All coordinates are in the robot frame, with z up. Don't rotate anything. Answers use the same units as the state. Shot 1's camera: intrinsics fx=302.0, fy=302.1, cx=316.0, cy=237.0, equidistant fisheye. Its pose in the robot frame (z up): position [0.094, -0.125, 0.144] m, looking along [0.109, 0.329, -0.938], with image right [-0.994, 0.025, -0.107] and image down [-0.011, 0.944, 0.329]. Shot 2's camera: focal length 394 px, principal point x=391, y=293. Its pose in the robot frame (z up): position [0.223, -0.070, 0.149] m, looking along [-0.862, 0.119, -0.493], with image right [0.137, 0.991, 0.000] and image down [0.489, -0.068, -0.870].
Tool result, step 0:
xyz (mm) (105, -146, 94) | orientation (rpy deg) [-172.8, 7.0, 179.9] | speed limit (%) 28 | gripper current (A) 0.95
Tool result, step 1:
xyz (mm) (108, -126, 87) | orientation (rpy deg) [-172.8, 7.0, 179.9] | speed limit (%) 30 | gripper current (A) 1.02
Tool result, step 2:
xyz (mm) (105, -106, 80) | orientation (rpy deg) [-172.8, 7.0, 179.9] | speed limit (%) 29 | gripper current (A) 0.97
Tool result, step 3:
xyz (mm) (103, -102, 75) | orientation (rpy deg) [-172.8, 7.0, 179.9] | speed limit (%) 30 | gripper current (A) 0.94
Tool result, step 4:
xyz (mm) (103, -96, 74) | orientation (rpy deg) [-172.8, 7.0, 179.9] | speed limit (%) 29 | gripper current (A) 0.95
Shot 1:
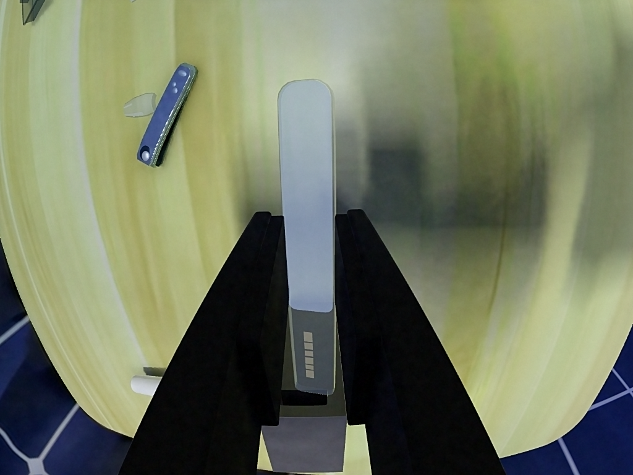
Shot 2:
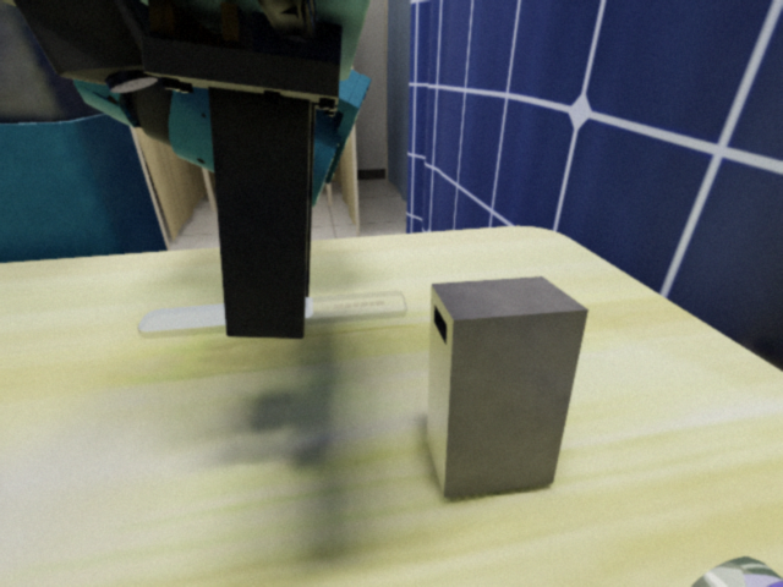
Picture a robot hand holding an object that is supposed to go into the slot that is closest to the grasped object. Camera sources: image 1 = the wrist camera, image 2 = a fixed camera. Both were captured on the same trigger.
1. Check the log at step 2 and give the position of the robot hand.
(105, -106, 80)
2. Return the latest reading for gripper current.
0.95 A
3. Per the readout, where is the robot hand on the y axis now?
-96 mm
